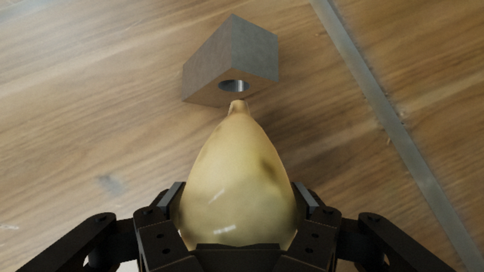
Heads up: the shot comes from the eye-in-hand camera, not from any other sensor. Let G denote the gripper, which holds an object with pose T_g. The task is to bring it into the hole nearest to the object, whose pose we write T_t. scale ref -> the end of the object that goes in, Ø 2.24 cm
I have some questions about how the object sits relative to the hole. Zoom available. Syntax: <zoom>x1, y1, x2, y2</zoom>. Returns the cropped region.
<zoom>140, 50, 320, 230</zoom>
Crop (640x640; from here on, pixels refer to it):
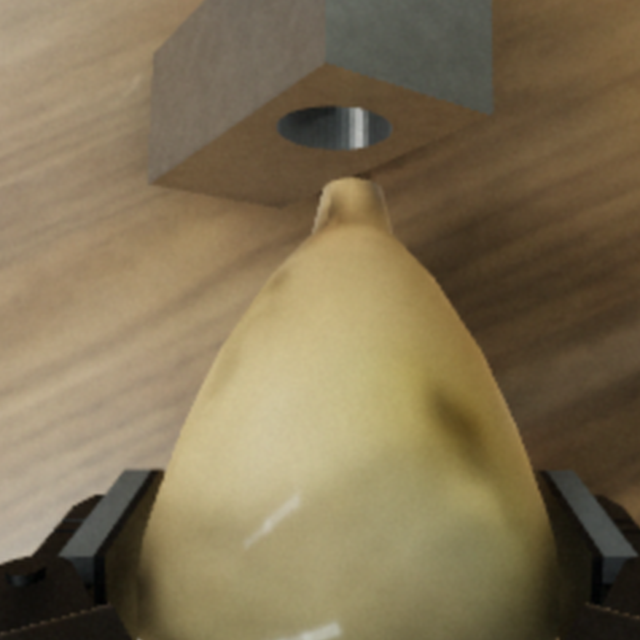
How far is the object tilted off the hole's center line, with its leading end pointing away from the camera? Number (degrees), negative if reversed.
9
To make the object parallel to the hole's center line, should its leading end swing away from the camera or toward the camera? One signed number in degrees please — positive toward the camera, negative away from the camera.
9
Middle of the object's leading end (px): (353, 187)
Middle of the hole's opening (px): (334, 129)
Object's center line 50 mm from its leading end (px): (350, 439)
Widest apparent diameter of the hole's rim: 116 px
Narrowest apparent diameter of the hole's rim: 43 px
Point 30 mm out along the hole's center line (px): (332, 275)
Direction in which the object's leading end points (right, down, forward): [0.00, -0.95, 0.31]
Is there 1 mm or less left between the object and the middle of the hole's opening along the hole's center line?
No
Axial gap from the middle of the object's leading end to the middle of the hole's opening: 12 mm
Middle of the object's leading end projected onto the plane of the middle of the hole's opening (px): (353, 129)
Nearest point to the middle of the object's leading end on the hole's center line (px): (333, 187)
